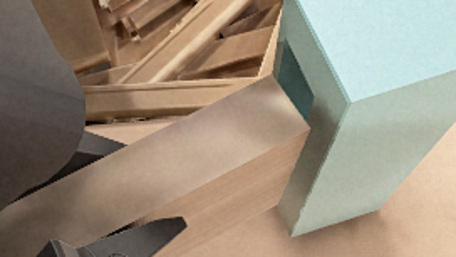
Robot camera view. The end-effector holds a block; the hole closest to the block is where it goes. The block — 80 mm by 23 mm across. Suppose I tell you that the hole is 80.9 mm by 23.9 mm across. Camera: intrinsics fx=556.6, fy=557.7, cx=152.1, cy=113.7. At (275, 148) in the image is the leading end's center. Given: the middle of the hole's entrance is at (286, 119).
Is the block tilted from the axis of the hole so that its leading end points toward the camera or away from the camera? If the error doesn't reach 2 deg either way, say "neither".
Away
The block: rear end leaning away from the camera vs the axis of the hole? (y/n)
No
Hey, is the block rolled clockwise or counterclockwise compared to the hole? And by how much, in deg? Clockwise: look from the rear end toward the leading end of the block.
Clockwise, 1 deg
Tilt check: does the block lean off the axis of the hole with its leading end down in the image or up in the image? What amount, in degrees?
Up, 10 deg
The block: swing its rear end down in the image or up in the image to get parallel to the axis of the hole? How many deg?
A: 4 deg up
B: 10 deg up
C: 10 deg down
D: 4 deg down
B
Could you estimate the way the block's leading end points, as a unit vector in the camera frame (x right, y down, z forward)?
[0.89, -0.44, 0.14]
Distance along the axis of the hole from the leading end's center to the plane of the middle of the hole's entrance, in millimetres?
8.0 mm
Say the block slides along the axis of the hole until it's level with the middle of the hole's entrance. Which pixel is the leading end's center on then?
(294, 142)
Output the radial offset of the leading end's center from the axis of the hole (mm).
9.5 mm
